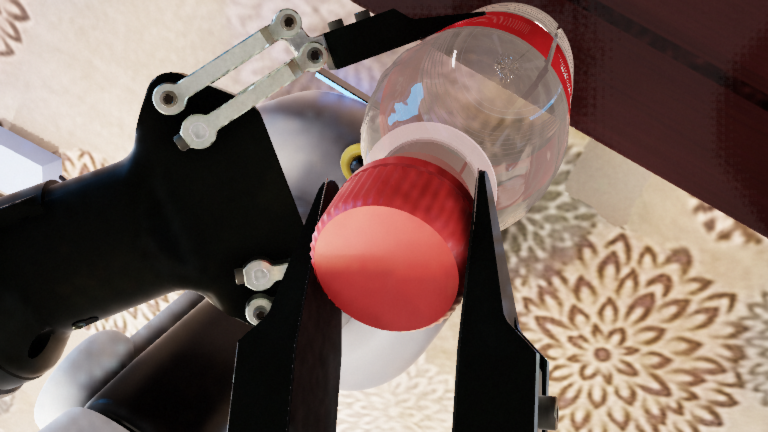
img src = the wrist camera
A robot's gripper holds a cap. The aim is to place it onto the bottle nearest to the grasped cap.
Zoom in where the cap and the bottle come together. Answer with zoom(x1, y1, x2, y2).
zoom(260, 80, 580, 400)
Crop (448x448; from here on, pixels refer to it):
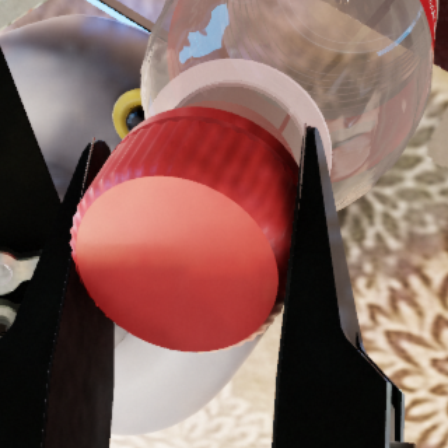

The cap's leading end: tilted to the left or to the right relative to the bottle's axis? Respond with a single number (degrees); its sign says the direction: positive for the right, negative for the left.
-0.7

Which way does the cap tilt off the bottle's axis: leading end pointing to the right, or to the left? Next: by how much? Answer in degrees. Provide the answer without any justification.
Left, 0.7 degrees

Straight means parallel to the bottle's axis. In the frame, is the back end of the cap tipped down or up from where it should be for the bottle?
down

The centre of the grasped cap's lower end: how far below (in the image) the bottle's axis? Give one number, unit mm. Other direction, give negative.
-0.2
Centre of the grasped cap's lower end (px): (206, 202)
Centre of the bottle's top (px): (233, 156)
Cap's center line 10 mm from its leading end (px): (189, 238)
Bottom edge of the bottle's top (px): (230, 244)
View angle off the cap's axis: 33.1 degrees

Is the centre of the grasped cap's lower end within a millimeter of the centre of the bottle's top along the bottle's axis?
No
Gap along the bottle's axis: 20.9 mm
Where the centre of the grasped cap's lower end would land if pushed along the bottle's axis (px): (237, 155)
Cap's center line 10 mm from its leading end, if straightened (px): (188, 229)
